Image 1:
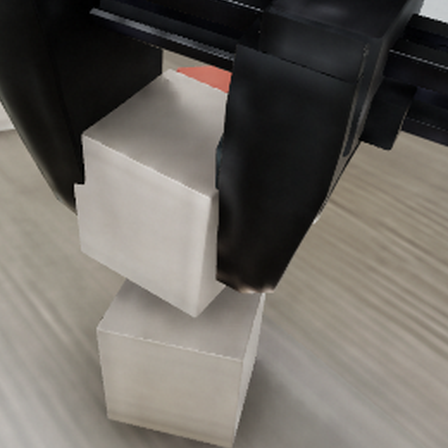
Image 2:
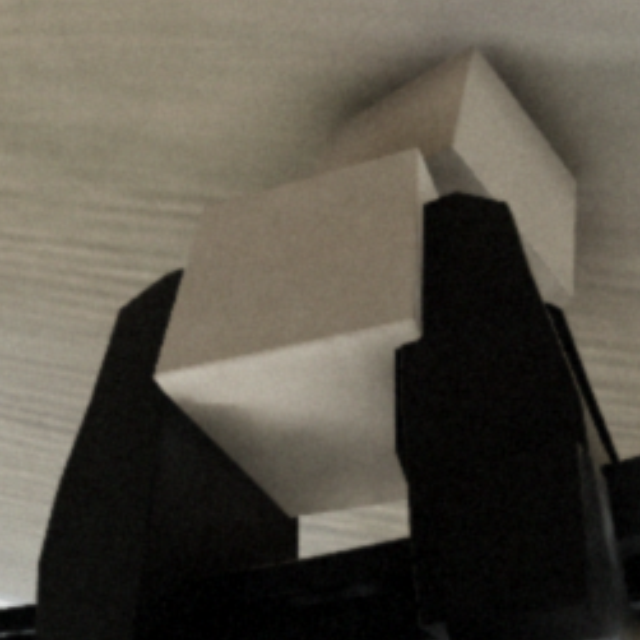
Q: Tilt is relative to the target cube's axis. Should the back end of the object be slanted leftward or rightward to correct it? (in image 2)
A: It should be slanted leftward.

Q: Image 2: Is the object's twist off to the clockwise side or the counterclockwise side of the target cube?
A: clockwise

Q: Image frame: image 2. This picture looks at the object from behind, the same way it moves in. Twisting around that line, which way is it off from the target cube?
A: Clockwise.

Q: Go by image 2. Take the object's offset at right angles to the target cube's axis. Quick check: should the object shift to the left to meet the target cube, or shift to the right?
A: It should shift to the right.

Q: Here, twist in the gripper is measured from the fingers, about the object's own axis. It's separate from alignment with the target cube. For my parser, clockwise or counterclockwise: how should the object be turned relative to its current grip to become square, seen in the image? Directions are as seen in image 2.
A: counterclockwise

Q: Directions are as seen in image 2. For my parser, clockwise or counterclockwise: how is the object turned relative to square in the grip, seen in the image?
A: clockwise

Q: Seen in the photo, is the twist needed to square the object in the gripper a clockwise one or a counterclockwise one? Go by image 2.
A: It's a counterclockwise twist.

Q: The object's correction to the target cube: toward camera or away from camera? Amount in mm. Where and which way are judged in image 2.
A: Away from camera, 2.1 mm.

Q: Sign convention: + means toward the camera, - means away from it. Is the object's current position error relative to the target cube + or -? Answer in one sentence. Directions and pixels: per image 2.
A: The error is +.
